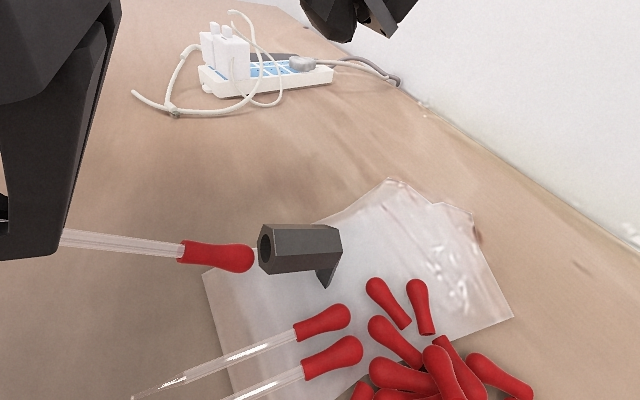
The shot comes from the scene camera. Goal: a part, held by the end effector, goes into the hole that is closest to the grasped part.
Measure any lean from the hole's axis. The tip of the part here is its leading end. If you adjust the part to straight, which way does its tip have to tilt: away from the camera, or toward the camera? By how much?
Toward the camera, 15.2 degrees

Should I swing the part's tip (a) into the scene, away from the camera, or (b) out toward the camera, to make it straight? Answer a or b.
b

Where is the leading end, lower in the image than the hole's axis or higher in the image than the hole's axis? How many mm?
5.8 mm lower

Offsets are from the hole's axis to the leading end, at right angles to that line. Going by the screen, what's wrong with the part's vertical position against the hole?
It's low

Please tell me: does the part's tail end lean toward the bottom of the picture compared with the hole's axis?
no

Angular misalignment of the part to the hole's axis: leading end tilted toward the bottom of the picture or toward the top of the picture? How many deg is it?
9.5° down

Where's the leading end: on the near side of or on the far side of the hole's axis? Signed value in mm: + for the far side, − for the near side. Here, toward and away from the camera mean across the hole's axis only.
3.3
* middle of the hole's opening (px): [265, 248]
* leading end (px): [252, 259]
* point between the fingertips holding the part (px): [30, 246]
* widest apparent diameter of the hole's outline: 29 px
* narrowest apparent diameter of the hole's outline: 11 px
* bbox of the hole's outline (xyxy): [260, 234, 270, 263]
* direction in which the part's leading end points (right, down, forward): [0.65, 0.27, 0.71]
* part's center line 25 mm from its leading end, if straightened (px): [202, 263]
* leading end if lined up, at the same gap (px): [254, 248]
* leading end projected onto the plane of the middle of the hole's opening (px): [263, 259]
